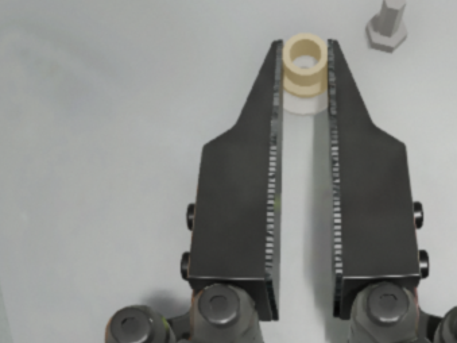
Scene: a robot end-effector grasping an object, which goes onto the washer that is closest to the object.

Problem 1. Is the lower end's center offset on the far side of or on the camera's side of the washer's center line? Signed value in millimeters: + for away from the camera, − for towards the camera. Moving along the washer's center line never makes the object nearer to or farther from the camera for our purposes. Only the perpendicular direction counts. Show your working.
Lower end at (305, 69), washer at (303, 80)
Gap along the axis ≈ 1.4 mm
Pushed straight on, it lands at (305, 71)
Its miss has a component of 9.2 px away from the camera
Scale that way ≈ 4.1 px/mm
Offset = 9.2 / 4.1 = 2.2 mm
=> 2.2

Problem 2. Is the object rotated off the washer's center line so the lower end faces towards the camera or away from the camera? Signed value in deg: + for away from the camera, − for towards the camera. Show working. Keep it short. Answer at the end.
Lower end at (305, 69)
10 mm back along its center line: (305, 51)
If it were straight, that would be at (305, 53)
The difference has a component of 1.3 px away from the camera
At about 4.35 px/mm, that's 1.3 / 4.35 = 0.3 mm
Its top leans asin(0.3 / 10) = 2° that way, so its lower end points towards the camera
=> -2

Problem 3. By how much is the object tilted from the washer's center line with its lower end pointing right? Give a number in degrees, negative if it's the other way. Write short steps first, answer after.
Lower end at (305, 69)
10 mm back along its center line: (305, 51)
If it were straight, that would be at (305, 53)
The difference has a component of 0.2 px left
At about 4.69 px/mm, that's 0.2 / 4.69 = 0.0 mm
Its top leans asin(0.0 / 10) = 0° that way
=> 0

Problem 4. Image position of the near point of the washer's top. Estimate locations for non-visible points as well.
(303, 114)

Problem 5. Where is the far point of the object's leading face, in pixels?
(305, 41)

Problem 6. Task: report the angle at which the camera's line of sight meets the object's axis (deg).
22 degrees

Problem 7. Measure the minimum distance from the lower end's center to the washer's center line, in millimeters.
2.3 mm
